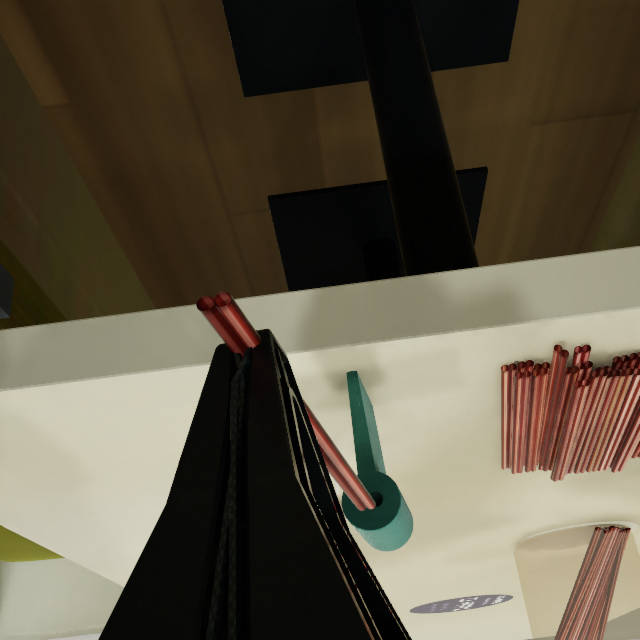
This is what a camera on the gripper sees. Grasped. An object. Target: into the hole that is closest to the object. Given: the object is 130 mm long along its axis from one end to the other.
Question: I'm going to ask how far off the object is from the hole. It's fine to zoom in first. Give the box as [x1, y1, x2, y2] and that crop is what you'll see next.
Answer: [320, 450, 420, 550]
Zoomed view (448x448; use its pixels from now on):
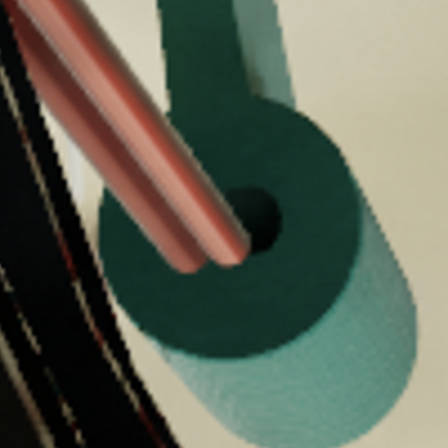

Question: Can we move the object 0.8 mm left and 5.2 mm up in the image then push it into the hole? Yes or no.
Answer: Yes. It's already straight, so go ahead.
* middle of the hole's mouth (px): (227, 224)
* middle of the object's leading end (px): (208, 248)
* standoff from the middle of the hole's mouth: 14.4 mm
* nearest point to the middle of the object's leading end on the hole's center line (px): (194, 174)
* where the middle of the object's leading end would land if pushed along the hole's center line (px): (241, 295)
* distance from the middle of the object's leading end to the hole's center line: 5.3 mm
